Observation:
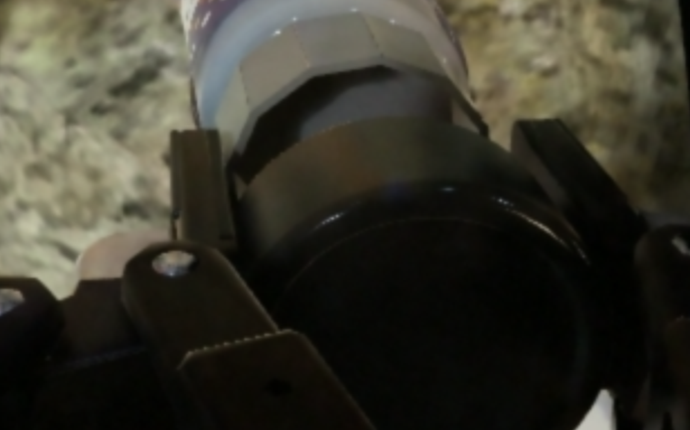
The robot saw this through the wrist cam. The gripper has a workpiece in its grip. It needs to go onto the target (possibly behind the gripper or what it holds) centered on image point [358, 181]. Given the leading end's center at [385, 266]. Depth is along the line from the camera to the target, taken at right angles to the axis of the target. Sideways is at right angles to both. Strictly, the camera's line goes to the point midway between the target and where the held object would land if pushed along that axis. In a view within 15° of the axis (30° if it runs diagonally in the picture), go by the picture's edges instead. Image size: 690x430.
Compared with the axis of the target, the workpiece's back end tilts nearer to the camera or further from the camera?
Nearer
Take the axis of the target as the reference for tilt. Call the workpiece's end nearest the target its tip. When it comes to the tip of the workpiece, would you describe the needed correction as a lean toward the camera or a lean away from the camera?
Toward
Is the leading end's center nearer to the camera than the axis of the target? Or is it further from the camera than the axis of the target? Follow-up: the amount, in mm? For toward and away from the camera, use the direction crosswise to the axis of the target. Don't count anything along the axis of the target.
Further, 3 mm
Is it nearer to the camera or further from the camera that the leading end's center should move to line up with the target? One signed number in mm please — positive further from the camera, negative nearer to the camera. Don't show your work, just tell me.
-3
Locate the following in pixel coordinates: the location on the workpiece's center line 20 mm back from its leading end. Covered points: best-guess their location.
[419, 354]
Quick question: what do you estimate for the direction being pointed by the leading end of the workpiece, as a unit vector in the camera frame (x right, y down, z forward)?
[-0.04, -0.39, 0.92]
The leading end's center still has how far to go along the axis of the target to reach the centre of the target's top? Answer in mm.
17 mm
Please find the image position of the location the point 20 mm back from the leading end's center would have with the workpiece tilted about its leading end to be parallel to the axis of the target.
[420, 361]
